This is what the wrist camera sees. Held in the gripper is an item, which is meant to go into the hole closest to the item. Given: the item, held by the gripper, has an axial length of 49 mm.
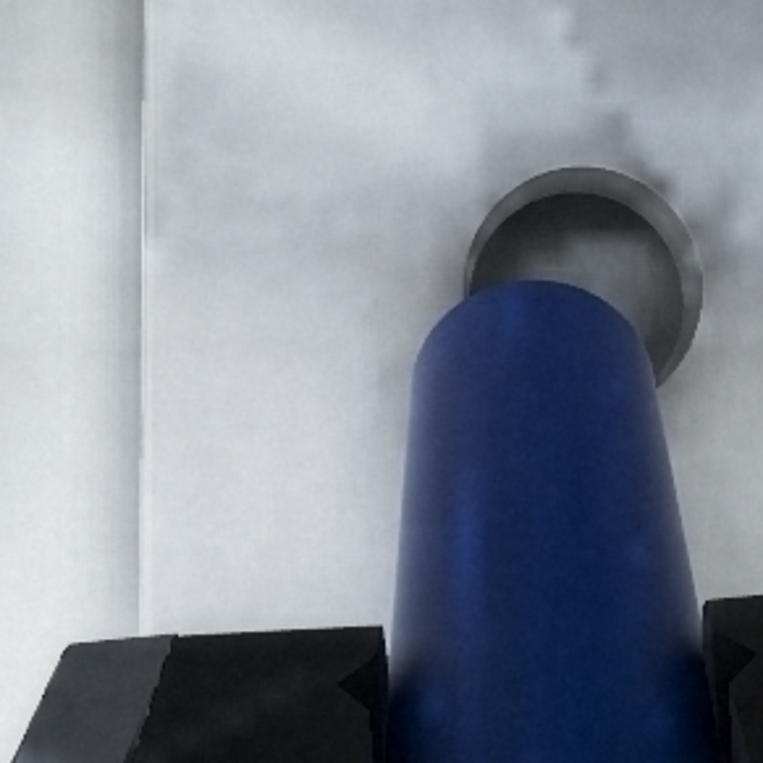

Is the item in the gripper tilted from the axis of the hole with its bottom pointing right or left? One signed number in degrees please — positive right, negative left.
-1
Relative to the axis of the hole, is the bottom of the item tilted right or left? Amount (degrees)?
Left, 1 deg
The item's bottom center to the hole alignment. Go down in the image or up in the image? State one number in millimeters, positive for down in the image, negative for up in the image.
-7.2
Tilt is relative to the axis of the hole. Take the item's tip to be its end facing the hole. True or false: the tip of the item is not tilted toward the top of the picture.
False
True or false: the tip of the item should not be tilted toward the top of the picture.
True
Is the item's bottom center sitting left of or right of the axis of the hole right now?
Left
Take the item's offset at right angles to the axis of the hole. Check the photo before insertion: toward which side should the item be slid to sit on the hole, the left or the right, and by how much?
The right, 3.7 mm
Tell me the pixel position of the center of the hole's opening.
[583, 287]
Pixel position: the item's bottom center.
[532, 390]
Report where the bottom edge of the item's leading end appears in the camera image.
[530, 502]
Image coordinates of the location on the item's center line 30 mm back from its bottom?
[549, 692]
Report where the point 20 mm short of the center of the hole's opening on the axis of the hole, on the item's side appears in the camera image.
[596, 260]
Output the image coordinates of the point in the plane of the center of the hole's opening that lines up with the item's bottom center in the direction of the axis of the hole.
[531, 393]
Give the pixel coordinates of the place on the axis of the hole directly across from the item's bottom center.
[587, 278]
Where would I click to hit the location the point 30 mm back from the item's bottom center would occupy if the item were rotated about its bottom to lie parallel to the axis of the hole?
[540, 375]
